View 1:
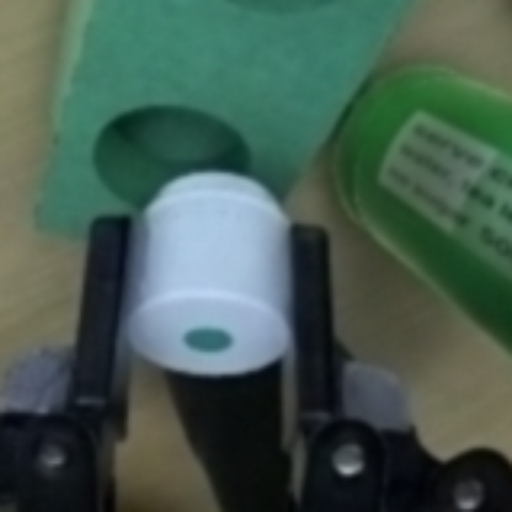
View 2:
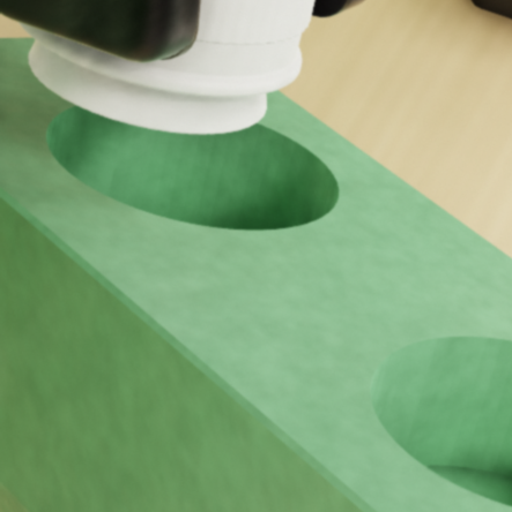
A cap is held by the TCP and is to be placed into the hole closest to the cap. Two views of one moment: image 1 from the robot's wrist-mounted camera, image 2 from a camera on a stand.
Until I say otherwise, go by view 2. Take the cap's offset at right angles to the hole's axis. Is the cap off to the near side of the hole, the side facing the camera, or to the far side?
near

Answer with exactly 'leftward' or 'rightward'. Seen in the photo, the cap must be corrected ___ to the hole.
rightward

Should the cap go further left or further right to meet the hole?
right
